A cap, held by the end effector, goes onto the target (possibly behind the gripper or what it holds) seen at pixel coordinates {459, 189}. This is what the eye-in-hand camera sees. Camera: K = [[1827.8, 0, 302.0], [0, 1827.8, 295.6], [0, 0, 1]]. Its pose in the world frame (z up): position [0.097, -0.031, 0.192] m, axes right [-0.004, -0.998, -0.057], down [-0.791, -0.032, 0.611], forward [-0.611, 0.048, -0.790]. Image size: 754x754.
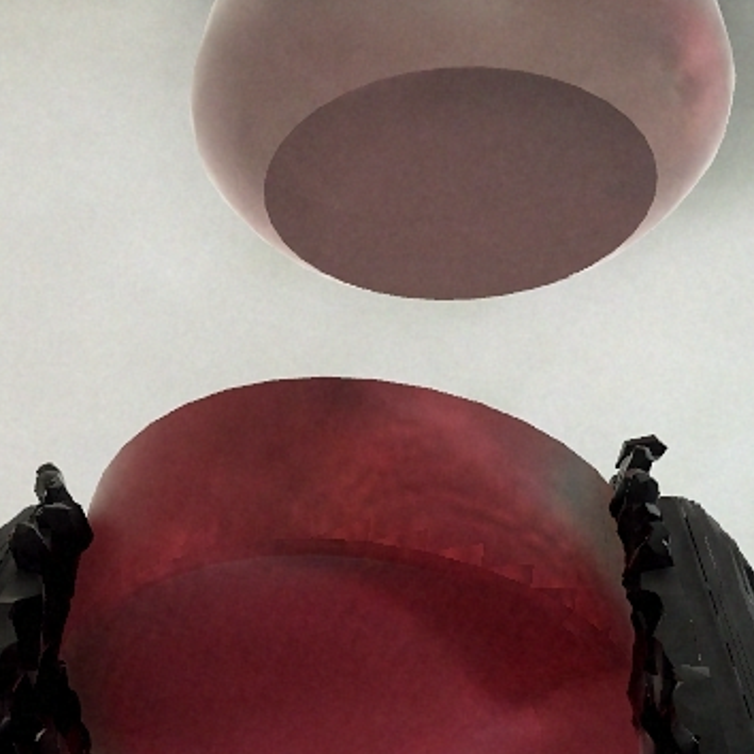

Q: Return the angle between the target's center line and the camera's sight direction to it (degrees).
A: 34.3
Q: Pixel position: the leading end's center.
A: [361, 554]
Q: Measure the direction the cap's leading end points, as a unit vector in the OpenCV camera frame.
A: [0.09, -0.62, 0.78]
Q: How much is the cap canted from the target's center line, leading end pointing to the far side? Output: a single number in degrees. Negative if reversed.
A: -0.5
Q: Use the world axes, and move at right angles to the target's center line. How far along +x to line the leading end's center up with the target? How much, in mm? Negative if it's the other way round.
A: 8.8
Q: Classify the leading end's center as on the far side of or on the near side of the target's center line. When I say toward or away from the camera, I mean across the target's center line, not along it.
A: Far side
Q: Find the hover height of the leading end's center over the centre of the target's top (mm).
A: 27.8
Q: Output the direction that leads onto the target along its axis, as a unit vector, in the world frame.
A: [0.00, 0.00, -1.00]
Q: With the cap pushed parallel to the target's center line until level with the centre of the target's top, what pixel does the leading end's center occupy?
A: [373, 284]
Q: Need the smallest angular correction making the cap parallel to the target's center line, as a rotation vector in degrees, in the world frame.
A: [2, 1, 0]
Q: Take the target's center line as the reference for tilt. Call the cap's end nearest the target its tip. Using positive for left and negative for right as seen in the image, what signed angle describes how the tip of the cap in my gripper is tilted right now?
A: -2.2°
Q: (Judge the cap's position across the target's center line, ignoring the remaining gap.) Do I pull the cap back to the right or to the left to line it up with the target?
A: right
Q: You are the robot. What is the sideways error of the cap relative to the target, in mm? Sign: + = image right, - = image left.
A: -6.2 mm
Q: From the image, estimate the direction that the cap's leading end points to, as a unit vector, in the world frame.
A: [0.01, -0.04, -1.00]
